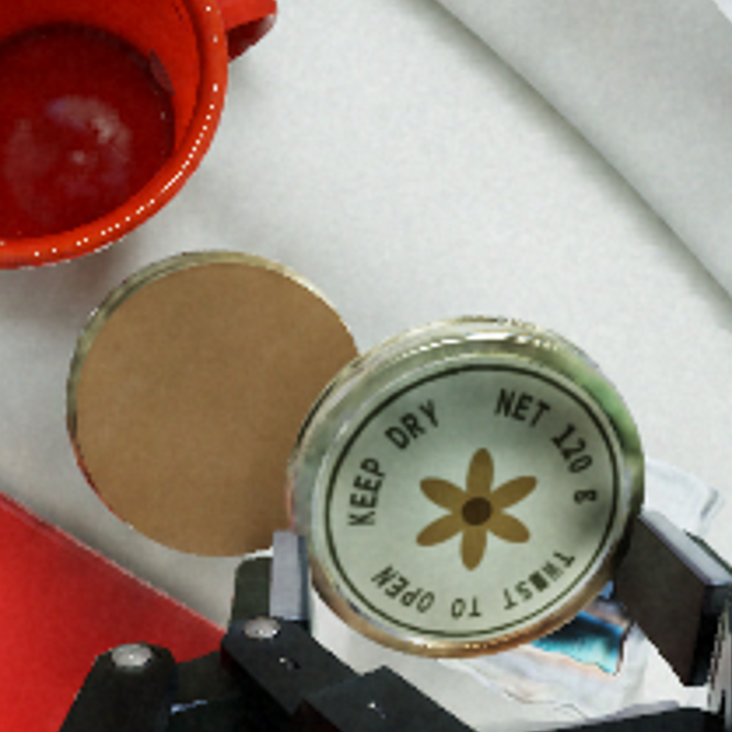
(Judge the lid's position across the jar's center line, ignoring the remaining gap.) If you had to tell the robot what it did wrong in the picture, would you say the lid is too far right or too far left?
I'd say it's too far right.
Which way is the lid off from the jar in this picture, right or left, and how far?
Right, 45 mm
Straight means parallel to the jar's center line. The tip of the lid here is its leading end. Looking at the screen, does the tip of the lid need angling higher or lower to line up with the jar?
Lower
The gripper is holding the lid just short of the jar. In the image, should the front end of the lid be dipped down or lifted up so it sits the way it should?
down
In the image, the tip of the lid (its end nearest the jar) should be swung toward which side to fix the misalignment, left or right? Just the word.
left
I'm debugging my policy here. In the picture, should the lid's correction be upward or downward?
Upward
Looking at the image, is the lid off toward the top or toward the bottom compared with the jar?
It's off toward the bottom of the image.
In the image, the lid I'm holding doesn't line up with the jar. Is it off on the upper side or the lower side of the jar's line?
lower
